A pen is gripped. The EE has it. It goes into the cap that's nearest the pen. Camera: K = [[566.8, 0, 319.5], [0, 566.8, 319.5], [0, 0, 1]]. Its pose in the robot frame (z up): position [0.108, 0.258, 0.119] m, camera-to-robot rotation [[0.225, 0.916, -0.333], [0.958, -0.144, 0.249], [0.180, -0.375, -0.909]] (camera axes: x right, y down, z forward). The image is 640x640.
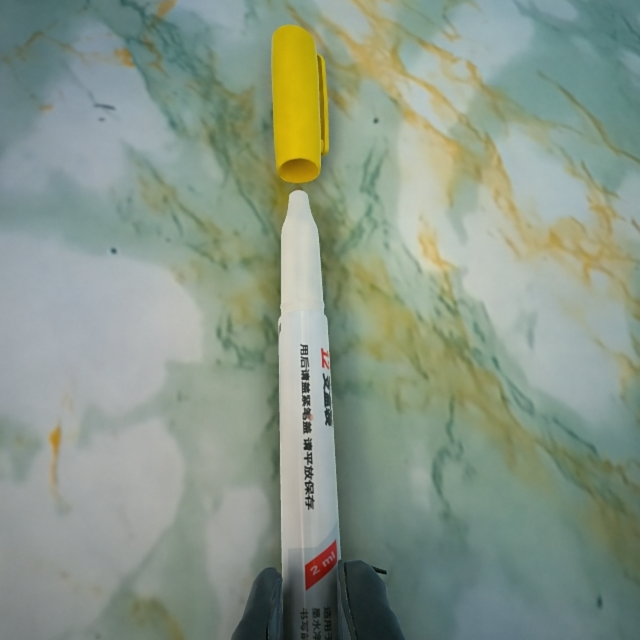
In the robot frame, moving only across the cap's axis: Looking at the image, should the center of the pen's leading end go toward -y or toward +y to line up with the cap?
+y
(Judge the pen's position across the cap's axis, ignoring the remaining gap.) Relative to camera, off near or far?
Near
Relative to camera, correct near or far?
Far
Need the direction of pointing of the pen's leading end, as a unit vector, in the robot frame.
[-0.98, 0.19, -0.01]
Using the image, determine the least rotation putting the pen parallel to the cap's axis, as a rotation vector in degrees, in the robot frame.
[0, 1, 0]
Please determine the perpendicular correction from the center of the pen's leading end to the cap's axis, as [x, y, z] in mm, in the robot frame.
[0.2, 1.3, -6.0]
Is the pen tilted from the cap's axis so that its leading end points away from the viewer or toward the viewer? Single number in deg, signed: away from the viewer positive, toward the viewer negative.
1
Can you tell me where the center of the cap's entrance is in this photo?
(298, 171)
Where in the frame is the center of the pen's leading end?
(298, 186)
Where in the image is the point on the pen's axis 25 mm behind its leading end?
(301, 285)
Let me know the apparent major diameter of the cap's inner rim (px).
39 px
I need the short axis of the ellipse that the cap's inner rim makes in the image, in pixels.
23 px
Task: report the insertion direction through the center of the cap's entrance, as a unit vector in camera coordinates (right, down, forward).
[-0.05, -0.93, 0.36]
